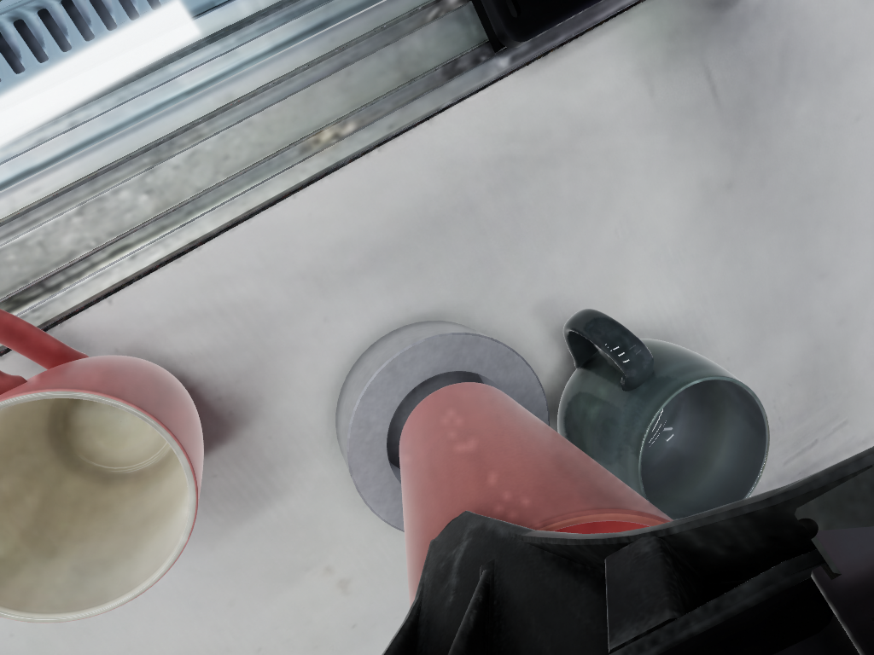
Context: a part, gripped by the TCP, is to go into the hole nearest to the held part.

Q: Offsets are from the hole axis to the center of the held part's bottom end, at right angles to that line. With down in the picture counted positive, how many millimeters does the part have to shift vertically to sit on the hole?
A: 8 mm
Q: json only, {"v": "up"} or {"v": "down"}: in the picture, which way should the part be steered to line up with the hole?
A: {"v": "down"}
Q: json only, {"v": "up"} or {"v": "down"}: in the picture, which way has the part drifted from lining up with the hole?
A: {"v": "up"}
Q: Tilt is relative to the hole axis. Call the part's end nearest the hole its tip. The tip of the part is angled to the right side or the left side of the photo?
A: It is angled to the right side.
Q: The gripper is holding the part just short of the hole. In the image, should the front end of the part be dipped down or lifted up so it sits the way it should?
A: down
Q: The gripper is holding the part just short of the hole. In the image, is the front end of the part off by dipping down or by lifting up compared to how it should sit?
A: up
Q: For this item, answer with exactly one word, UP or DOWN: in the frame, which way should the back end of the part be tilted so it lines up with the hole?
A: UP
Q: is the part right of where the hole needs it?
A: no
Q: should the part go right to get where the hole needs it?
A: yes
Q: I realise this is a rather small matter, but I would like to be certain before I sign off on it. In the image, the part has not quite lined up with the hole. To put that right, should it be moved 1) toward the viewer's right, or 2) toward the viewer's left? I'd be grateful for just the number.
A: 1
